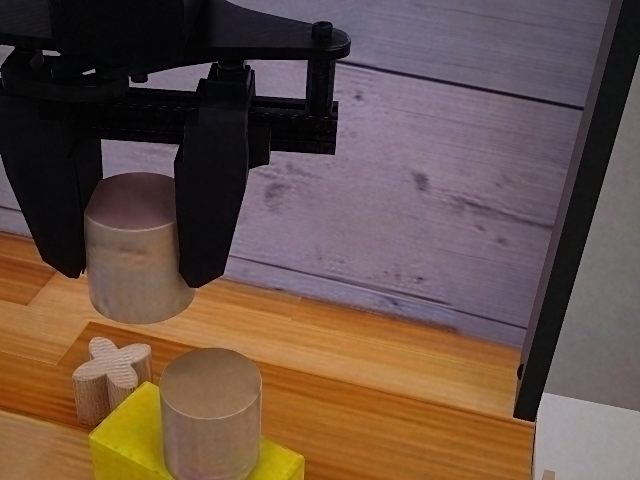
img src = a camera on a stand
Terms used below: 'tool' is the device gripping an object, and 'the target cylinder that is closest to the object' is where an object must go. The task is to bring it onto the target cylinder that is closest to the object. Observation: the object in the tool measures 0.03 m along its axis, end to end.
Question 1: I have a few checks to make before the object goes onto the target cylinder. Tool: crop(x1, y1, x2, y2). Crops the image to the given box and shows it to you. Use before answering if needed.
crop(0, 120, 320, 440)
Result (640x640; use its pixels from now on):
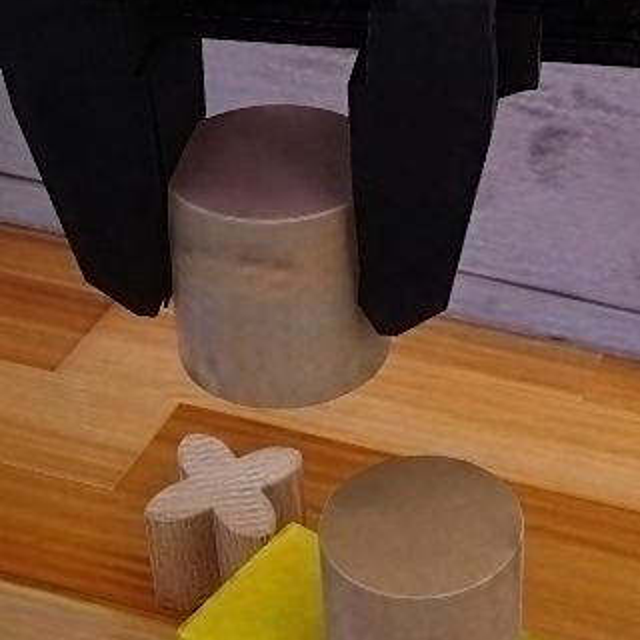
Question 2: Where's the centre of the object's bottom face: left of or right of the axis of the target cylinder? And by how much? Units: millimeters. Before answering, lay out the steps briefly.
Leading end at [286, 344], target cylinder at [421, 521]
Gap along the axis ≈ 19.8 mm
Pushed straight on, it lands at [293, 451]
Its miss has a component of 124.8 px left
Scale that way ≈ 7.11 px/mm
Offset = 124.8 / 7.11 = 17.6 mm
Final answer: left, 17.6 mm
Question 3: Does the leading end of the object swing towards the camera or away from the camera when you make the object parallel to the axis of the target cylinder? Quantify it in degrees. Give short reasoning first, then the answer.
If it were straight, the object would be seen about 52° from end-on
It's seen about 52° from end-on
Its tail end leans 52 - 52 = 0°
Final answer: 0°
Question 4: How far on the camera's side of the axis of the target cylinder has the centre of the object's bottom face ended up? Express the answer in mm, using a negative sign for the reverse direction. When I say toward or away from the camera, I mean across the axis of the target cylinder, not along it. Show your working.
Leading end at [286, 344], target cylinder at [421, 521]
Gap along the axis ≈ 19.8 mm
Pushed straight on, it lands at [293, 451]
Its miss has a component of 78.5 px away from the camera
Scale that way ≈ 4.82 px/mm
Offset = 78.5 / 4.82 = 16.3 mm
Final answer: -16.3
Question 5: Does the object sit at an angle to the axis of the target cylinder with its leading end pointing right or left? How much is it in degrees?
0°
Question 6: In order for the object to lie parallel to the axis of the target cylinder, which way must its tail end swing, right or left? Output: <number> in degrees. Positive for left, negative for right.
0
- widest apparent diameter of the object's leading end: 213 px
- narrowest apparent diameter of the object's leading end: 128 px
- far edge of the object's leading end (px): [286, 283]
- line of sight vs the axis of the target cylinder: 46°
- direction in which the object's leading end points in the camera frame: [-0.06, 0.82, 0.56]
